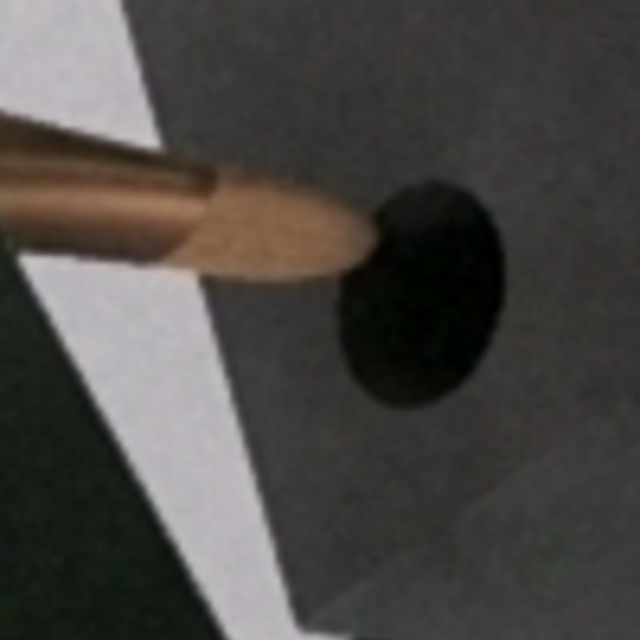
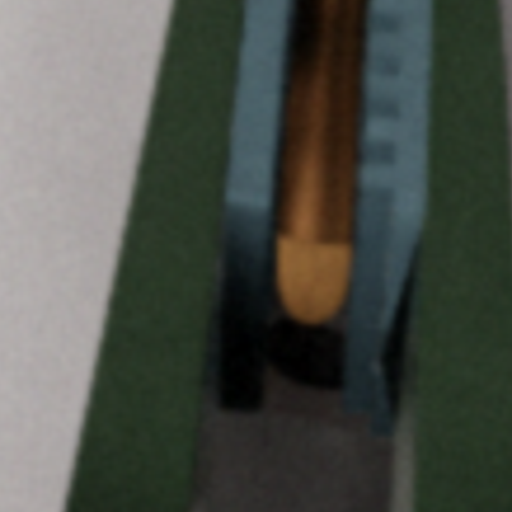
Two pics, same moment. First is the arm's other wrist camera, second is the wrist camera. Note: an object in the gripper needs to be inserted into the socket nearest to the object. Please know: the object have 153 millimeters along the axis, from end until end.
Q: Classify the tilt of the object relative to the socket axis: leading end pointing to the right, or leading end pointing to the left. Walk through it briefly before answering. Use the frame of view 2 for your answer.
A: Leading end at (309,324)
20 mm back along its center line: (327,113)
If it were straight, that would be at (377,139)
The difference has a component of 57.1 px to the left
At about 12.2 px/mm, that's 57.1 / 12.2 = 4.7 mm
Its rear end leans asin(4.7 / 20) = 14° that way, so its leading end points to the right
So: Right
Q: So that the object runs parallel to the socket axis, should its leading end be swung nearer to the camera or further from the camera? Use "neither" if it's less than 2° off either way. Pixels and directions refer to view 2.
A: Further
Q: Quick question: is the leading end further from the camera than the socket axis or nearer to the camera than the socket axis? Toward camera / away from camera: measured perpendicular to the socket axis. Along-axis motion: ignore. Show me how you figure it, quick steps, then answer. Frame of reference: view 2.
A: View 2: leading end at (309,324), socket at (312,353)
View 1: leading end at (369,248), socket at (419,294)
Let g be the gap along the axis, d the offset away from view 2's camera, and s the offset to the right in view 2
s ≈ -1.1 mm
In view 2 it looks 2.3 mm out along the axis: 0.8 g + 0.61 d = 2.3
In view 1 it looks -1.5 mm across the axis (down is positive): -0.89 d - 0.46 s = -1.5
Solving: g = 1.2 mm, d = 2.3 mm
So: Further
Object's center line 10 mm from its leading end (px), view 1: (143,209)
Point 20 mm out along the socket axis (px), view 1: (26,225)
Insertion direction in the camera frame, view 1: [0.69, 0.18, 0.70]
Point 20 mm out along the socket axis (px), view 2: (380,169)
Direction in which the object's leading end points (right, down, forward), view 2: [-0.06, 0.90, 0.44]
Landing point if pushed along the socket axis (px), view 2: (305,334)
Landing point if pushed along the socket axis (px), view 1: (391,252)
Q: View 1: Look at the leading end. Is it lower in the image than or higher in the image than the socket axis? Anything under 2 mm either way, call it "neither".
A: neither
